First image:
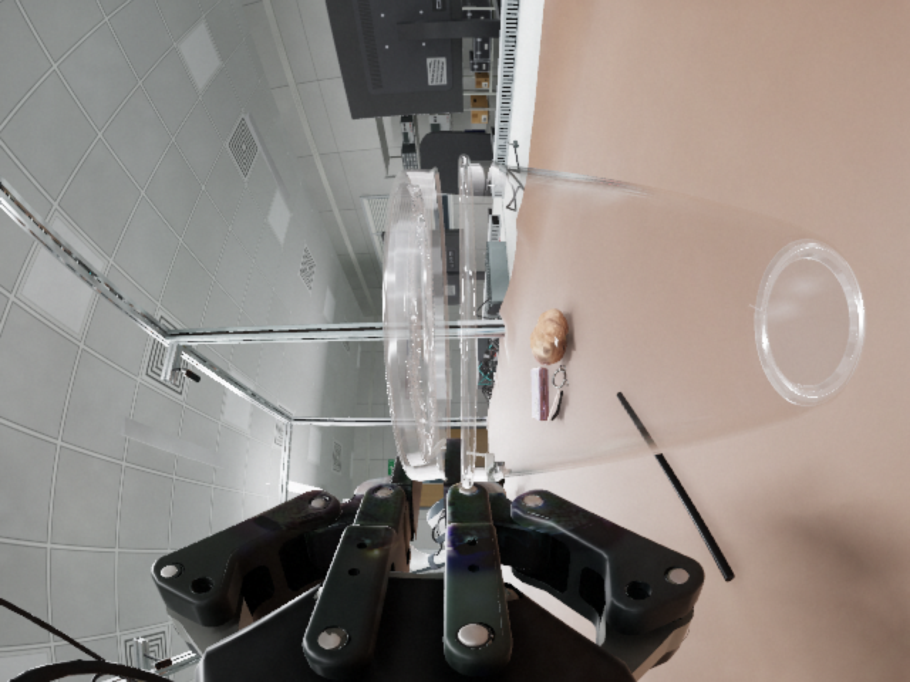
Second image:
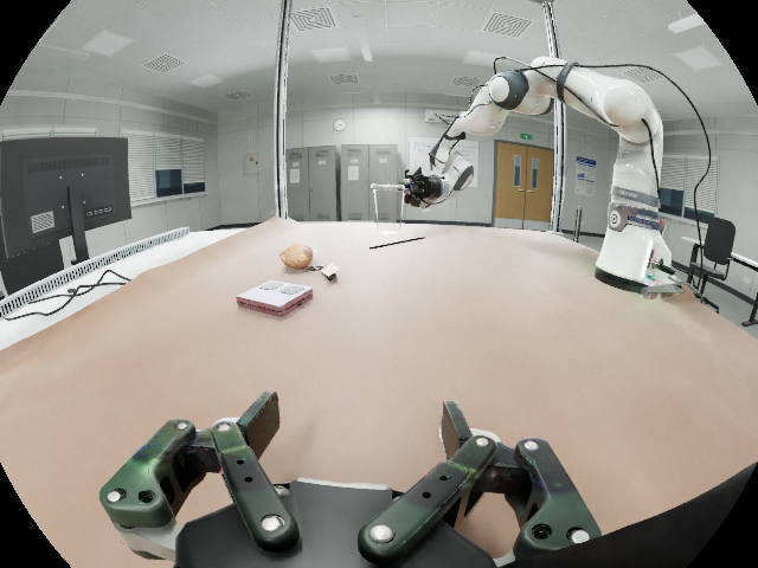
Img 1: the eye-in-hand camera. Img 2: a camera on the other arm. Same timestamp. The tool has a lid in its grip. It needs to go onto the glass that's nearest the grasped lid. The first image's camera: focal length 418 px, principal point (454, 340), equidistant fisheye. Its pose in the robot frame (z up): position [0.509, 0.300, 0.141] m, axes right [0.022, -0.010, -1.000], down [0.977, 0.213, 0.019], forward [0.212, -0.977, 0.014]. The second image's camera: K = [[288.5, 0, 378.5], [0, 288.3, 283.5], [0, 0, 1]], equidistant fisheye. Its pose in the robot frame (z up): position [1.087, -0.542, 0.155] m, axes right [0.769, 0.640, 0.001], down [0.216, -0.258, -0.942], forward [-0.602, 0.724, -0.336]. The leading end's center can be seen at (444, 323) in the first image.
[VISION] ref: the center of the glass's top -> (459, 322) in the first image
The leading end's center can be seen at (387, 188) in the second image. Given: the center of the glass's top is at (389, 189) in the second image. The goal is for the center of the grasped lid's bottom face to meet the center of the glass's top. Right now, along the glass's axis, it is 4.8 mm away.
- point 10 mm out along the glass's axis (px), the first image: (426, 323)
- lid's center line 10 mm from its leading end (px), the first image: (414, 324)
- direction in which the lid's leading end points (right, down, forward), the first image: [1.00, -0.04, -0.02]
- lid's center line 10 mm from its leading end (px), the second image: (387, 184)
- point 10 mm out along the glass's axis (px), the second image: (389, 186)
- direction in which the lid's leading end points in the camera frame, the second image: [-0.02, 0.94, 0.35]
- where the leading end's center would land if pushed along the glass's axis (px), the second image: (387, 189)
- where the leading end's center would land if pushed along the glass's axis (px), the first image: (459, 323)
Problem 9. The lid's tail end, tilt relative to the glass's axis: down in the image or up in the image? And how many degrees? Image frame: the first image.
down, 1°
